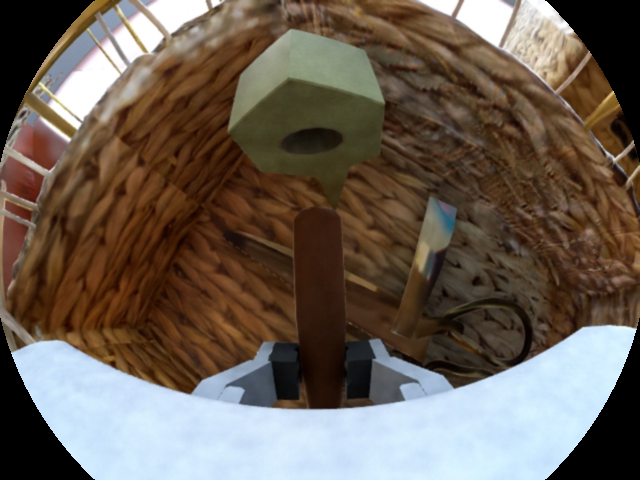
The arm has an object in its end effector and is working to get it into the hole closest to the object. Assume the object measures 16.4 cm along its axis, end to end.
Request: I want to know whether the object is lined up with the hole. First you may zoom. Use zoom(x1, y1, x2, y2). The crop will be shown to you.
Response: zoom(150, 60, 470, 380)
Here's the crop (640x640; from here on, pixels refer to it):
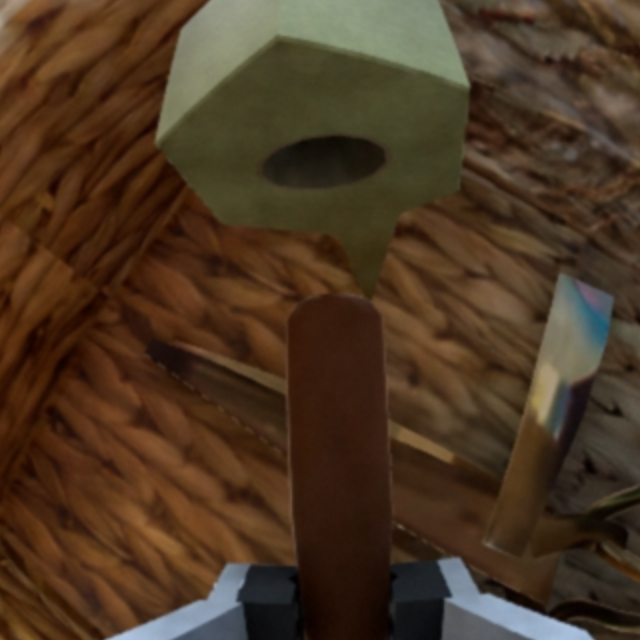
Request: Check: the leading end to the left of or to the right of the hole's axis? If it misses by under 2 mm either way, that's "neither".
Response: neither
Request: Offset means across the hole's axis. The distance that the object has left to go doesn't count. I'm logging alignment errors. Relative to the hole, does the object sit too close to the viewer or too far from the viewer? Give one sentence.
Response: It sits too far from the viewer.
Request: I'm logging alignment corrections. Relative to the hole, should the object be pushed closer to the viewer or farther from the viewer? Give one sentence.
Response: It should be pushed closer to the viewer.
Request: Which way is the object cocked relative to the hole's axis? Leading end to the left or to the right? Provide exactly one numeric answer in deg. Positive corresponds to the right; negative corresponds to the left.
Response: 2
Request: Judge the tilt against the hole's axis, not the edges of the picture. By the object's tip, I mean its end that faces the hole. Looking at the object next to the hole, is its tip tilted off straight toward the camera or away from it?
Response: Its tip is tilted off toward the camera.
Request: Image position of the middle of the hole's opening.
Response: (322, 164)
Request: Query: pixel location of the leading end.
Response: (332, 296)
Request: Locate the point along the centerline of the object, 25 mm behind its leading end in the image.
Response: (337, 442)
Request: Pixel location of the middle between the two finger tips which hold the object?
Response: (344, 591)
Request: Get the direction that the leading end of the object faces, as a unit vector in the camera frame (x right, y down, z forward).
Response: [-0.03, -1.00, -0.04]
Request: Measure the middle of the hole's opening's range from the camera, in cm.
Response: 8.6 cm
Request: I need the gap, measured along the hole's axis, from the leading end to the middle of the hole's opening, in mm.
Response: 24.7 mm
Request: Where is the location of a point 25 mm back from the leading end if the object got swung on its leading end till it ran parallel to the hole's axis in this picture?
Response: (342, 445)
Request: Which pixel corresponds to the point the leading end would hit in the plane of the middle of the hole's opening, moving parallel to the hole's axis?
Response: (325, 177)
